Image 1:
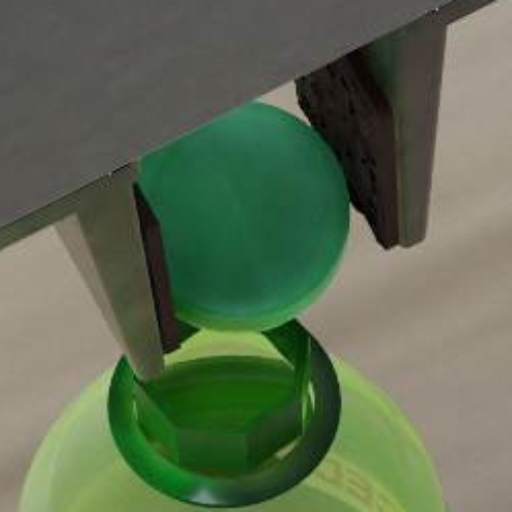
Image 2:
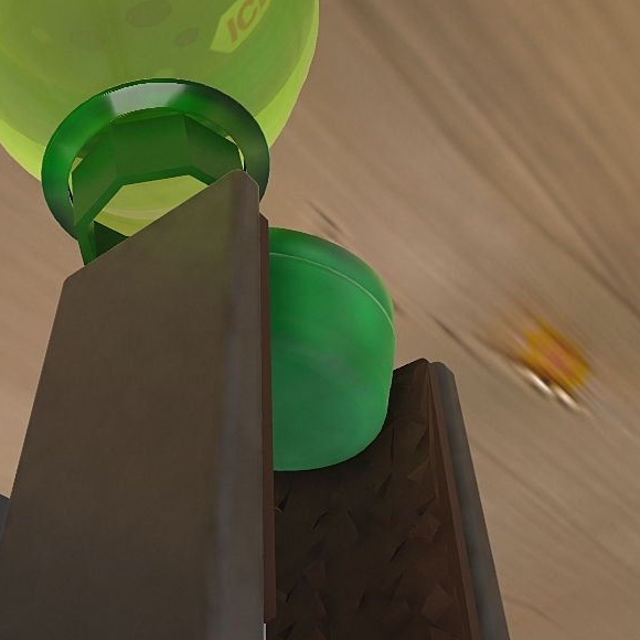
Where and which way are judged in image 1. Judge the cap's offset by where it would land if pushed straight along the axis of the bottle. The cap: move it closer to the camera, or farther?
Closer

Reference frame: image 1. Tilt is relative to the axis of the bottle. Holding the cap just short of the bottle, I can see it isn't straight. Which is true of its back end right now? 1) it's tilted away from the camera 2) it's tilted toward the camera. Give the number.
2

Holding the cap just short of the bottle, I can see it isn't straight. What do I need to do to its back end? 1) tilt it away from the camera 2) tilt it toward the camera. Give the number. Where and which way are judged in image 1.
1

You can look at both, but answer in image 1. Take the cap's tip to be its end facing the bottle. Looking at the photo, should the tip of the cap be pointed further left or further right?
It should be pointed further right.

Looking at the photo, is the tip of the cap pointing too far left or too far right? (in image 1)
It's pointing too far left.

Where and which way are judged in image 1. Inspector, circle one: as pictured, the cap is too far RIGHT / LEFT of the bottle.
Right
